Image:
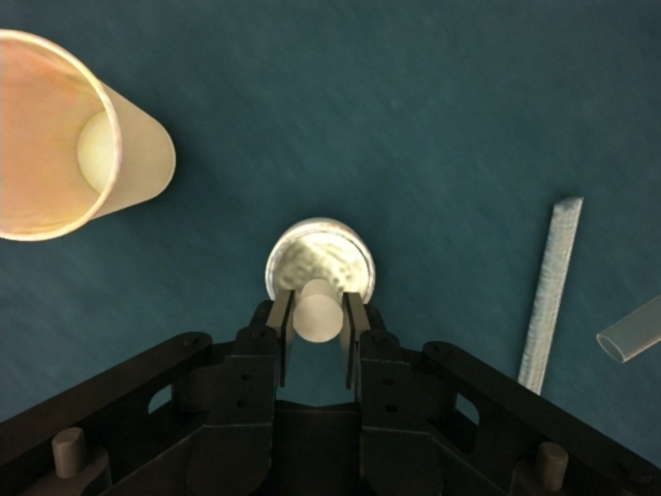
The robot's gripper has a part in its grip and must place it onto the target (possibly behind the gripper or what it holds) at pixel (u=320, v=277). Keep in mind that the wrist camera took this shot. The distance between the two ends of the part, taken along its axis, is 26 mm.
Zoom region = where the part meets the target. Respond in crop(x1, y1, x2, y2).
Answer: crop(230, 180, 410, 360)
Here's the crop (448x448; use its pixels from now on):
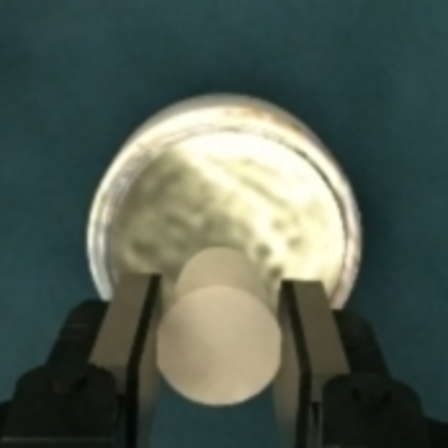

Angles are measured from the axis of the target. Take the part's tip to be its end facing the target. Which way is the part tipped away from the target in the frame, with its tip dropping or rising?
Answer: rising

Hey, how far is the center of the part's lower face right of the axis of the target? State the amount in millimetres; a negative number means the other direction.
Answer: -1.5

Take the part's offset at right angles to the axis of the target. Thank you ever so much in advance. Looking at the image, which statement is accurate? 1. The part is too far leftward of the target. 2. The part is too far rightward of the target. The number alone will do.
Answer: 1

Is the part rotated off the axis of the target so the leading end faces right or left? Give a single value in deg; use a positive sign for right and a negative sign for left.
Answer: 1

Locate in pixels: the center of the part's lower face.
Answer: (220, 283)

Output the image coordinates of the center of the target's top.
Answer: (225, 243)

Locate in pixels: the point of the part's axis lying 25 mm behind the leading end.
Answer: (219, 345)

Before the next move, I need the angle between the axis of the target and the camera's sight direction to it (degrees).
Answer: 14°

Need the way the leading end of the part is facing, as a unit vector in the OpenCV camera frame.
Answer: [-0.02, -0.28, 0.96]

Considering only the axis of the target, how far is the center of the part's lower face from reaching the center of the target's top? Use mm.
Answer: Unclear when looking along the axis: about 18 to 39 mm. A side view would help.

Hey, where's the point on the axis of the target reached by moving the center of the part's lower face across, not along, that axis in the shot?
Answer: (228, 284)

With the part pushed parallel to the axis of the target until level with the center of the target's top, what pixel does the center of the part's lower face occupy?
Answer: (218, 242)
